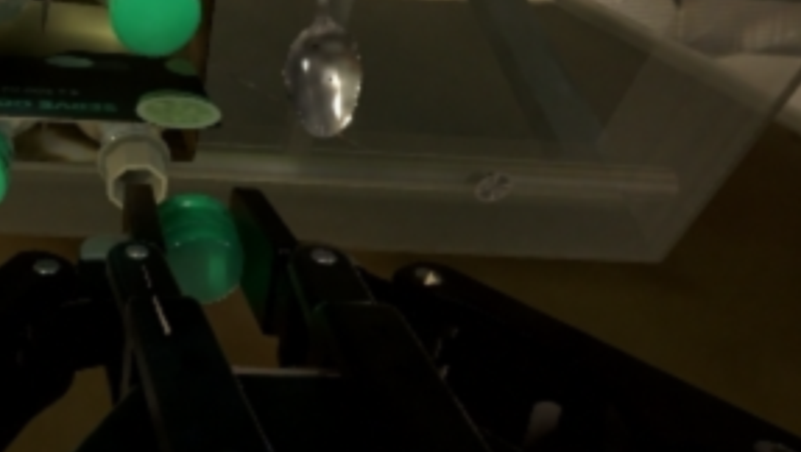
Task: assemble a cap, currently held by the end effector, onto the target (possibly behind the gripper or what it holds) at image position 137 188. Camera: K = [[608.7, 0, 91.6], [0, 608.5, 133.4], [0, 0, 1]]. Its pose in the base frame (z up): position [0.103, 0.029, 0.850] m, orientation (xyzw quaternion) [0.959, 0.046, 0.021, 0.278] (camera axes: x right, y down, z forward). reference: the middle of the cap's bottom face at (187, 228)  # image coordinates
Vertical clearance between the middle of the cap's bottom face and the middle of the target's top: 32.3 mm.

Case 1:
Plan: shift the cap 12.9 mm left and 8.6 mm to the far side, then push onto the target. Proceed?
Yes. It's already straight, so go ahead.

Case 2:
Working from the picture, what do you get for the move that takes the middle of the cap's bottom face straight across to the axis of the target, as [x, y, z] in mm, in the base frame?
[-9.9, -12.0, 0.0]

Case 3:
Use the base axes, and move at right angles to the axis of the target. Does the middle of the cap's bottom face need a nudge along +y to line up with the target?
No

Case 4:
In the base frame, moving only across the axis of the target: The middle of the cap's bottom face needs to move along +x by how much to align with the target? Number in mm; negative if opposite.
-9.9

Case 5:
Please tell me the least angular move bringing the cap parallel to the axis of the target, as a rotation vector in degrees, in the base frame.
[-1, 0, 0]

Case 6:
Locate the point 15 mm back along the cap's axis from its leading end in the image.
(195, 268)

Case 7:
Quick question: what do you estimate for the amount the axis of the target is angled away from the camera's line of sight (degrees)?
38°

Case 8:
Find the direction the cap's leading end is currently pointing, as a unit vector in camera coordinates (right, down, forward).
[-0.01, -0.55, 0.83]

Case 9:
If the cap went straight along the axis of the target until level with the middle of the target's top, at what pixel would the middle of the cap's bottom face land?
(172, 161)

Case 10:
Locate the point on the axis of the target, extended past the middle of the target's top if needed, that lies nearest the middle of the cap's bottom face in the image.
(145, 257)
